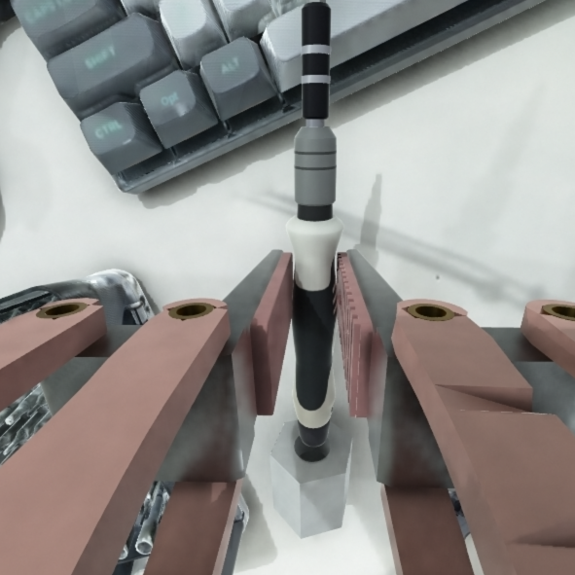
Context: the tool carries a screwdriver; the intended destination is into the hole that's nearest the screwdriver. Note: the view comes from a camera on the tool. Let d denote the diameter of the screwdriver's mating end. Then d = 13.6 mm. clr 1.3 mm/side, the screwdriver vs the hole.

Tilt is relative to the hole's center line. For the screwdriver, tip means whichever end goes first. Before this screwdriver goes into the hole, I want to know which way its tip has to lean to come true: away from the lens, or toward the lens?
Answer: Toward the lens
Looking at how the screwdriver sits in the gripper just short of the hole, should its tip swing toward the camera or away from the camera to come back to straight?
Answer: Its tip should swing 3° toward the camera.
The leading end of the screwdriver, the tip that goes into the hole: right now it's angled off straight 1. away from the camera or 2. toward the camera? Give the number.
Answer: 1
